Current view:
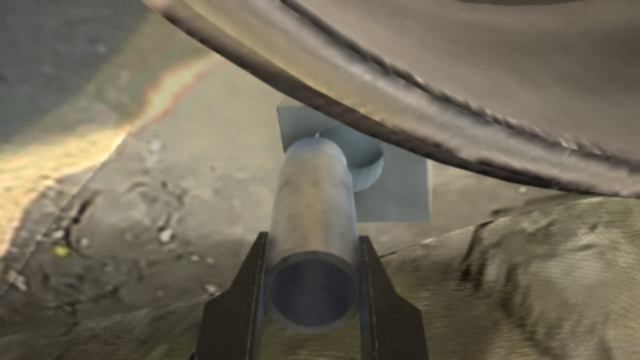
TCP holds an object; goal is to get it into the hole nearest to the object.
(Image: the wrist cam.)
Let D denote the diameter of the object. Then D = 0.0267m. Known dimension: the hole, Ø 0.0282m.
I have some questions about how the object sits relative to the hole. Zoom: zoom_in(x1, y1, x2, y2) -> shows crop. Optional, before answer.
zoom_in(200, 60, 470, 330)
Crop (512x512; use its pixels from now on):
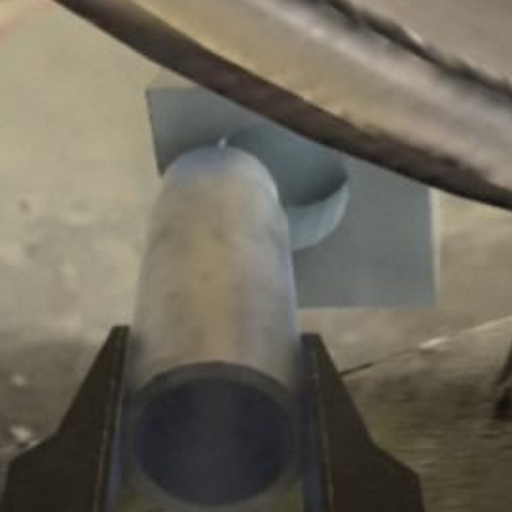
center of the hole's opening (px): (276, 187)
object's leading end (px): (217, 201)
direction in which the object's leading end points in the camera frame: [0.00, -0.45, 0.90]
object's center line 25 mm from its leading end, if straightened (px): (190, 259)
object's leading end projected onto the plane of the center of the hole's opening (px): (220, 193)
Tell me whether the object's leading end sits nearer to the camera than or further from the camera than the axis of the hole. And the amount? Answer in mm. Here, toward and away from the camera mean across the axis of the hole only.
6.0 mm further
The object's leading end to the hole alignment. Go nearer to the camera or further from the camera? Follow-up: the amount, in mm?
6.0 mm nearer
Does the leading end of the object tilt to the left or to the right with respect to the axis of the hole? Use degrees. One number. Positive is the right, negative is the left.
-10
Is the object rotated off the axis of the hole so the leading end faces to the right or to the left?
left
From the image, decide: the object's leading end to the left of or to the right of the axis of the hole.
left
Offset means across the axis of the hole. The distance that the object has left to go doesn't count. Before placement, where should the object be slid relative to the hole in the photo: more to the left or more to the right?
It should be slid more to the right.
